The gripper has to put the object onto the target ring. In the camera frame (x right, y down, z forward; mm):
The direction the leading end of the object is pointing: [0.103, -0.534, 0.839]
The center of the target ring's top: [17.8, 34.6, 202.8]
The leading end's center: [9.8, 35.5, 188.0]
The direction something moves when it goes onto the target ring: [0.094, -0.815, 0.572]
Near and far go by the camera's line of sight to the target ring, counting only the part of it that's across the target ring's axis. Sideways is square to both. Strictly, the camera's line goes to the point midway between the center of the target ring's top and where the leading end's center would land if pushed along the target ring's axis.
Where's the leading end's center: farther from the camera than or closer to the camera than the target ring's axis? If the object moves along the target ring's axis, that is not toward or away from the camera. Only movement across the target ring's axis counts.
Closer

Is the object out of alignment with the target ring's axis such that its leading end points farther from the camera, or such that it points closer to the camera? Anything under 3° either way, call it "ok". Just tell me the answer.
Farther

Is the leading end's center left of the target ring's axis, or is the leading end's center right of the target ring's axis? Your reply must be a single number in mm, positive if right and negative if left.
-6.8
